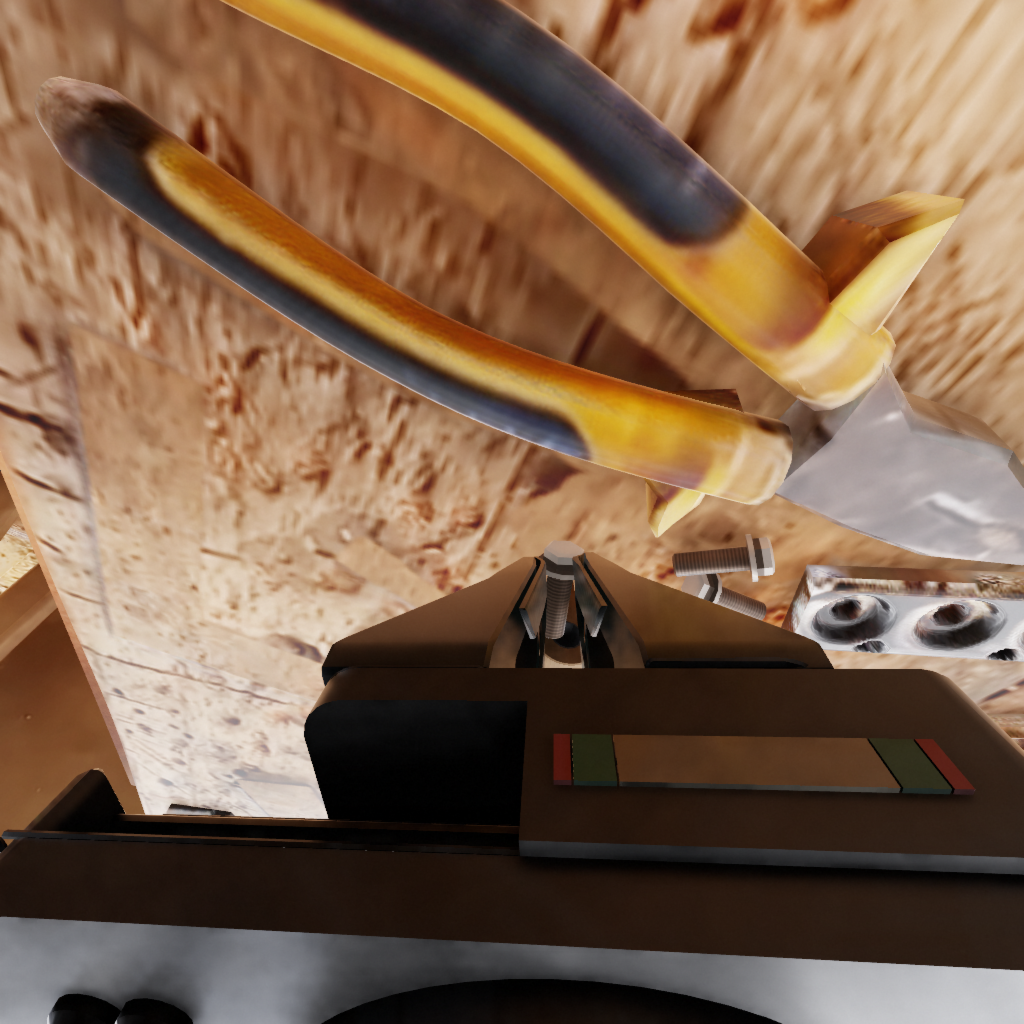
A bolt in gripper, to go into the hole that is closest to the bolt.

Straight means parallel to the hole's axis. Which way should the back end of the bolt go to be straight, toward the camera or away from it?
Toward the camera, by 18.4°.
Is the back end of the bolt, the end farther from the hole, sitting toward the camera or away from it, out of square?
Away from it
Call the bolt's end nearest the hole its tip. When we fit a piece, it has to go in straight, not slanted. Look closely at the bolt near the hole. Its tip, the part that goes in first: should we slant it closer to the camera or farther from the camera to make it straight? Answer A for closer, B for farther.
B
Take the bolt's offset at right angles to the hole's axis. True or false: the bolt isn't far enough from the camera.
True
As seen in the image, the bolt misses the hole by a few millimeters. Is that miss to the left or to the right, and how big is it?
To the left, 4 mm
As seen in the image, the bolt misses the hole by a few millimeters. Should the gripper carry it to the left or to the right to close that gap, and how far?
To the right, 4 mm
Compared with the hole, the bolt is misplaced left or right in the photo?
Left
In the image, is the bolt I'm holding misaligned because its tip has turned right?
Yes
